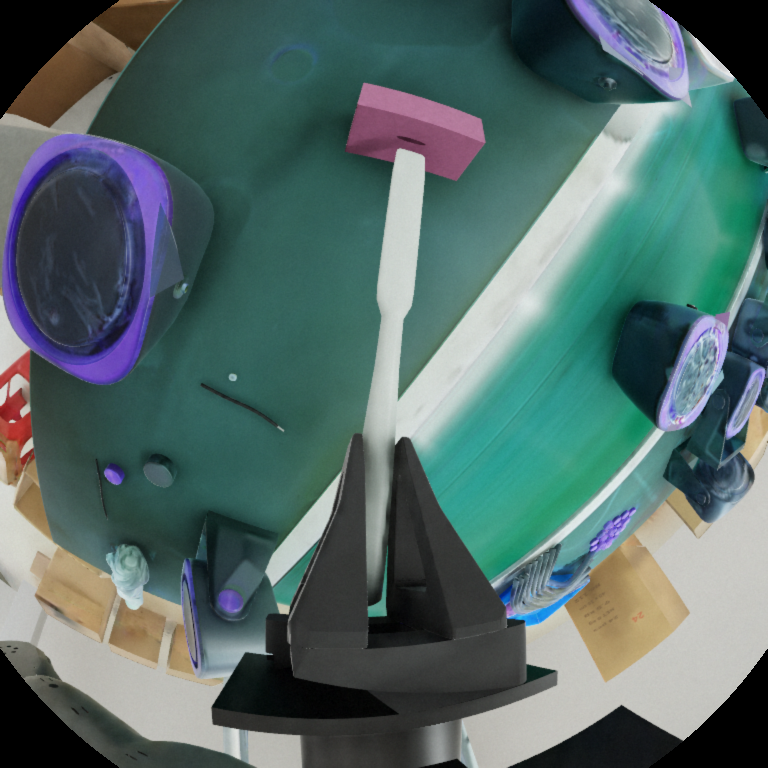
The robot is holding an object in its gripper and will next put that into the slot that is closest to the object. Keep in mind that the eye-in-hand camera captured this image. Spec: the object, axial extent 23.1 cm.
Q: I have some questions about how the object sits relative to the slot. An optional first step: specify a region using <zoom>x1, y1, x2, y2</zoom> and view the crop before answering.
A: <zoom>320, 90, 470, 240</zoom>
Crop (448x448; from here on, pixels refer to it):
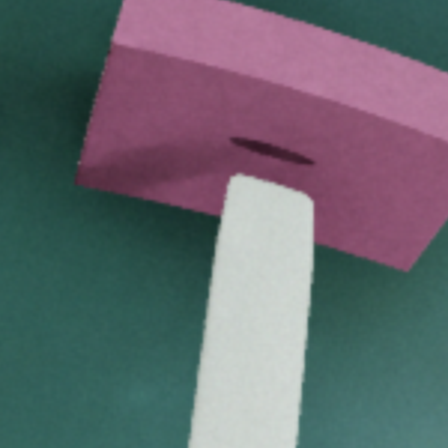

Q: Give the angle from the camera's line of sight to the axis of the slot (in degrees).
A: 38.5°

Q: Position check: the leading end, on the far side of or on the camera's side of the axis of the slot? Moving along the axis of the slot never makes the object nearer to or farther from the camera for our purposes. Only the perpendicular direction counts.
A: camera's side

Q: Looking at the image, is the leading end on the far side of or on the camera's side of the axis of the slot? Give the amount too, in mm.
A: camera's side, 3.9 mm

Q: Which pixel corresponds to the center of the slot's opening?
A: [272, 151]

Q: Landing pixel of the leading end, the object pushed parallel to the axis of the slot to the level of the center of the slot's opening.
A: [275, 137]

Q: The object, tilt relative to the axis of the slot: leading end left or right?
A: right

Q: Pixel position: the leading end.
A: [272, 184]

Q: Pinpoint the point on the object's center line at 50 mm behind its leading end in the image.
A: [251, 382]

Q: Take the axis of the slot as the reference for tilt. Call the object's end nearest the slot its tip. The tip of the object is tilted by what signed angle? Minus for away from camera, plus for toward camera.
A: +1.7°

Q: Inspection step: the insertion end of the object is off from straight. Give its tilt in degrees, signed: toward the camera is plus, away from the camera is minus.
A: 1.7°
